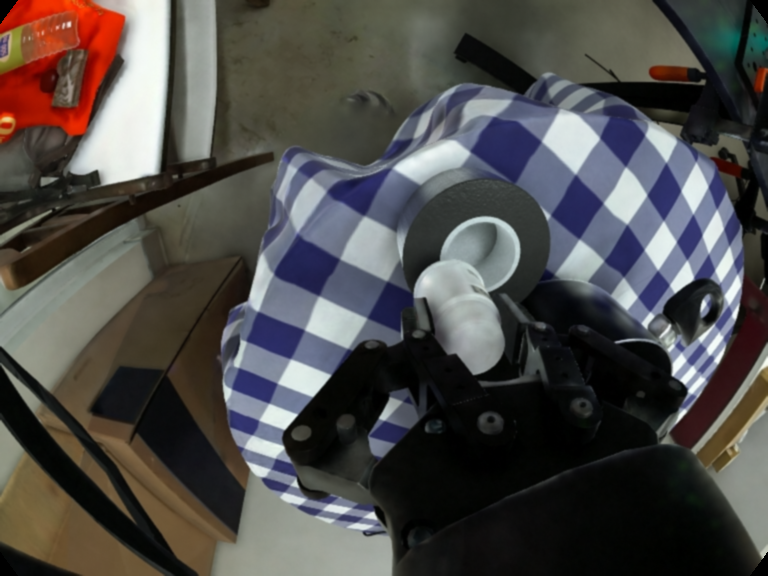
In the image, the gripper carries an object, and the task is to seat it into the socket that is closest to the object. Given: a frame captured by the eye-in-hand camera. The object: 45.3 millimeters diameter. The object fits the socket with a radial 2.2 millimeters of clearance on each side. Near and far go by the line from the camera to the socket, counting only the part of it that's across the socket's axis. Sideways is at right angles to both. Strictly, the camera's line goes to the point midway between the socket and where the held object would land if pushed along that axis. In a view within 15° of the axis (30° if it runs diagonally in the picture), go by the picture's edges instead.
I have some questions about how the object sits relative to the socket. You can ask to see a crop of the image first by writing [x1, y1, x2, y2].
[290, 130, 570, 410]
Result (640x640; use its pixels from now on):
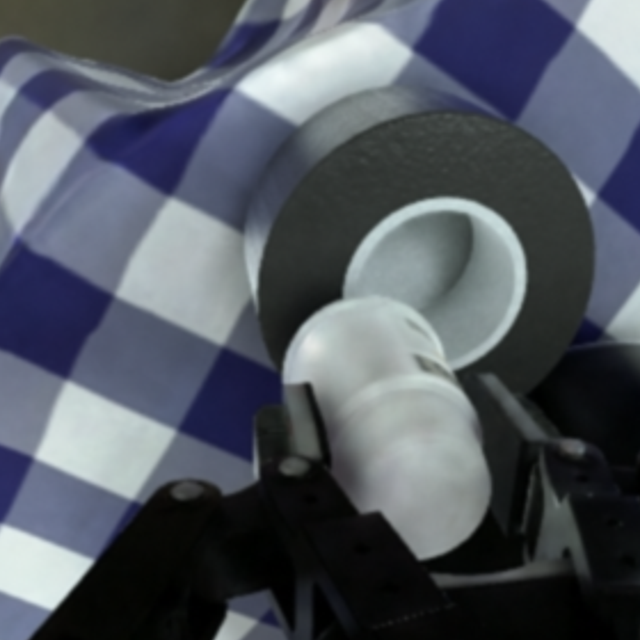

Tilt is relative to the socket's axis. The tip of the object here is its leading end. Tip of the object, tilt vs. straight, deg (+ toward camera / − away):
-10°

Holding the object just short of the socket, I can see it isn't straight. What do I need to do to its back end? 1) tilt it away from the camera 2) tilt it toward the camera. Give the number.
1

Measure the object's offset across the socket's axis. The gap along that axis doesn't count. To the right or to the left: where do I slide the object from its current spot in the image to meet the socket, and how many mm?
To the right, 30.0 mm

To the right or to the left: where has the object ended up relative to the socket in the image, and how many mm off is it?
To the left, 30.0 mm

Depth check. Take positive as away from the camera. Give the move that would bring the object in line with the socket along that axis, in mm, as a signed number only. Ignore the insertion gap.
-1.5

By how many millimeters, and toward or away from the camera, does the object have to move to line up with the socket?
1.5 mm toward the camera.

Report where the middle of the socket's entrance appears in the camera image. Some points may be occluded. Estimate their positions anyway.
(437, 291)

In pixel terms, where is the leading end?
(363, 373)

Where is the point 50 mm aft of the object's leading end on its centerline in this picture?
(402, 456)

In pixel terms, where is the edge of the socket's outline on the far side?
(469, 353)

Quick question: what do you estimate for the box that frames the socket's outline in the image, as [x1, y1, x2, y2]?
[355, 210, 515, 364]

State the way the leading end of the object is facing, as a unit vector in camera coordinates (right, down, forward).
[0.02, -0.34, 0.94]

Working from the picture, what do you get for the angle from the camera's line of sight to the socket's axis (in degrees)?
31 deg

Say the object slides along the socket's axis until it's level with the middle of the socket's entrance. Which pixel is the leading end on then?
(352, 345)

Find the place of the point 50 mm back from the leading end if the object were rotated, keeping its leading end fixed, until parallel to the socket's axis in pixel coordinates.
(410, 489)
